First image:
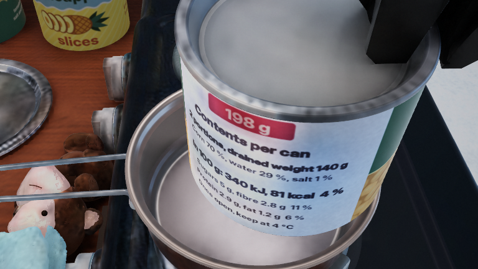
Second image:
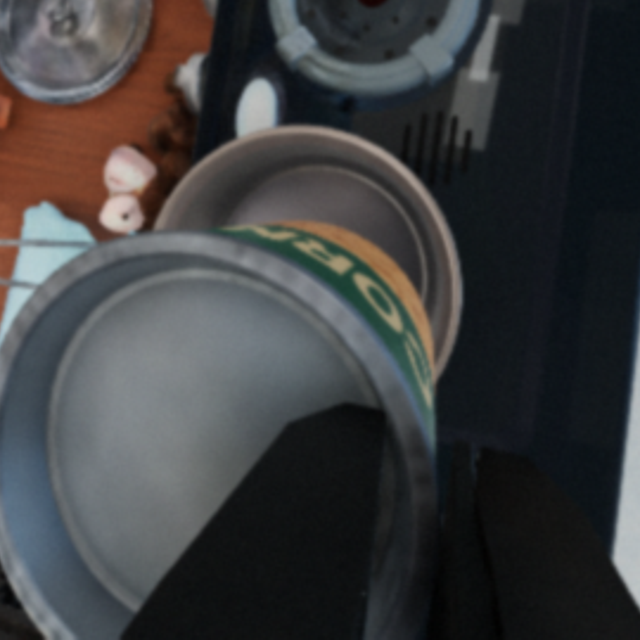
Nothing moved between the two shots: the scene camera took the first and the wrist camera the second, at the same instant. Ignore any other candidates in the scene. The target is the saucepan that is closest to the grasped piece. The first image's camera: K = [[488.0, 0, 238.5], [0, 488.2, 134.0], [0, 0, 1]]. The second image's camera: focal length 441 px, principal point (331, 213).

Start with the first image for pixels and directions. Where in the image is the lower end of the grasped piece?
(286, 150)
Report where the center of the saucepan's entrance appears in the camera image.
(254, 158)
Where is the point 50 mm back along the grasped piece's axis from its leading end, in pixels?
(302, 35)
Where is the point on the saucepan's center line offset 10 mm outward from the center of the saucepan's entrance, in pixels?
(256, 140)
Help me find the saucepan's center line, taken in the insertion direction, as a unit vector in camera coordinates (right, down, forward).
[-0.04, 0.69, 0.72]
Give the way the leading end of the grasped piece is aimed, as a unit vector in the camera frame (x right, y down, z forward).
[-0.01, 0.63, 0.78]
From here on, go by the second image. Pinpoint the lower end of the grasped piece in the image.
(300, 349)
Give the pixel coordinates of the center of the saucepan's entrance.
(292, 288)
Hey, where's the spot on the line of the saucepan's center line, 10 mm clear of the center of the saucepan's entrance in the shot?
(282, 293)
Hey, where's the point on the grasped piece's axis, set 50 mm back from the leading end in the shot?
(199, 463)
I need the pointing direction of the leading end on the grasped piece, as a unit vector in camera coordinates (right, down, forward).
[0.22, -0.03, 0.98]
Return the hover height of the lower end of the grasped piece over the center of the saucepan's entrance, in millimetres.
17.7 mm
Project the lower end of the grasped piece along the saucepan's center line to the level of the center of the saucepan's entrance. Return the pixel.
(315, 334)
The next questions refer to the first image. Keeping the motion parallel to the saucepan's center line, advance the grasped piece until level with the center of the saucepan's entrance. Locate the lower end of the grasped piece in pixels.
(280, 182)
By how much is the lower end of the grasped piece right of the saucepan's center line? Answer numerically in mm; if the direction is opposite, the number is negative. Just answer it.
10.9
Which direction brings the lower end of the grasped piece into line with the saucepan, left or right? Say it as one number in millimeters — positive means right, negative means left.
-10.9
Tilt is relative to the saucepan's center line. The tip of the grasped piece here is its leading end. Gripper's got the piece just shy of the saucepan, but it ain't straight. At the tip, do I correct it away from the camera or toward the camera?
Toward
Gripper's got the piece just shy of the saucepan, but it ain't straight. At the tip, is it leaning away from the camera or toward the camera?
Away
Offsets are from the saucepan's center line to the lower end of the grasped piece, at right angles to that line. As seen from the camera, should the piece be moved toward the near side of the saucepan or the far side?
far
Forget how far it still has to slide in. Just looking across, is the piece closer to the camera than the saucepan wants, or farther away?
closer
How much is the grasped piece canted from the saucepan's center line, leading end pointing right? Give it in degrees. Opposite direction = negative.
1
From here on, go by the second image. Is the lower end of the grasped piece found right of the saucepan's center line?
yes
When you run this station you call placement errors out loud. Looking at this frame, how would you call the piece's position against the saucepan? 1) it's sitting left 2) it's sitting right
2
